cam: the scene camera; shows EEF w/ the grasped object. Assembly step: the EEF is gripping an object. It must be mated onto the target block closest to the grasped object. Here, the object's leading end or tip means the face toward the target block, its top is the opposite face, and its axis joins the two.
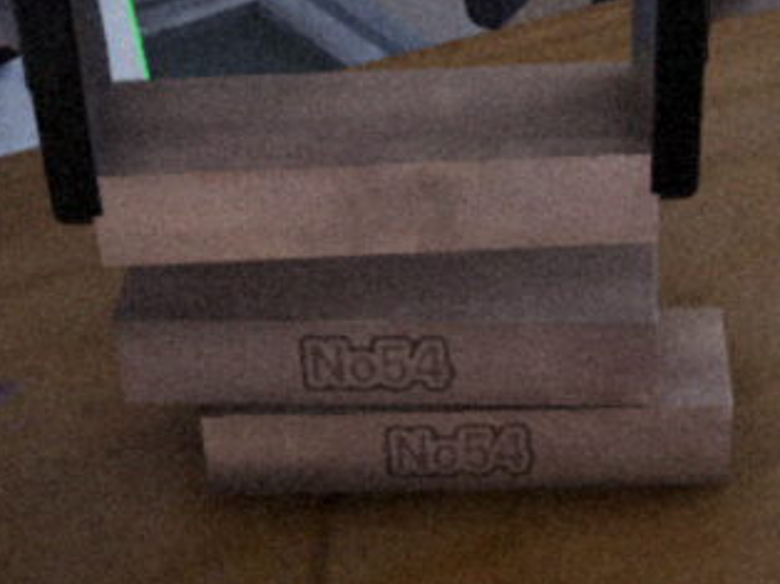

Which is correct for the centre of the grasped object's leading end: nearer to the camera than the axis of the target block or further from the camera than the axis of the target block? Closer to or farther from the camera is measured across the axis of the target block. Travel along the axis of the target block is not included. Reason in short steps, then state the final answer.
Leading end at [381, 204], target block at [391, 271]
Gap along the axis ≈ 10.0 mm
Pushed straight on, it lands at [386, 264]
Its miss has a component of 7.7 px further from the camera
Scale that way ≈ 3.94 px/mm
Offset = 7.7 / 3.94 = 2.0 mm
=> Further
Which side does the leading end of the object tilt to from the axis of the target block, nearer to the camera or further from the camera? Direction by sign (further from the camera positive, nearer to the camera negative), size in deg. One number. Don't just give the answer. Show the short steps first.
If it were straight, the object would be seen about 58° from end-on
It's seen about 56° from end-on
Its top leans 58 - 56 = 2° nearer to the camera, so its leading end points further from the camera
=> 2
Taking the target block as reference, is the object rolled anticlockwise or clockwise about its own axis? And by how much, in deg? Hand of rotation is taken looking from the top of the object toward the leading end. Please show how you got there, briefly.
Across its leading end, its midline runs from [108, 216] to [648, 193]
Matched to the target block, that would run from [112, 199] to [650, 209]
So it's rolled about 6° anticlockwise
=> 6° anticlockwise
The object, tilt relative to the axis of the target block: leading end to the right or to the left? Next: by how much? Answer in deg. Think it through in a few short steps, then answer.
Leading end at [381, 204]
10 mm back along its center line: [377, 144]
If it were straight, that would be at [376, 143]
The difference has a component of 0.8 px to the right
At about 7.34 px/mm, that's 0.8 / 7.34 = 0.1 mm
Its top leans asin(0.1 / 10) = 1° that way, so its leading end points to the left
=> 1° left
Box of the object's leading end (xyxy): [100, 146, 658, 268]
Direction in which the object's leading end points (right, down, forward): [-0.01, 0.79, 0.61]
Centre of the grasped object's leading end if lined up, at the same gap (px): [386, 211]
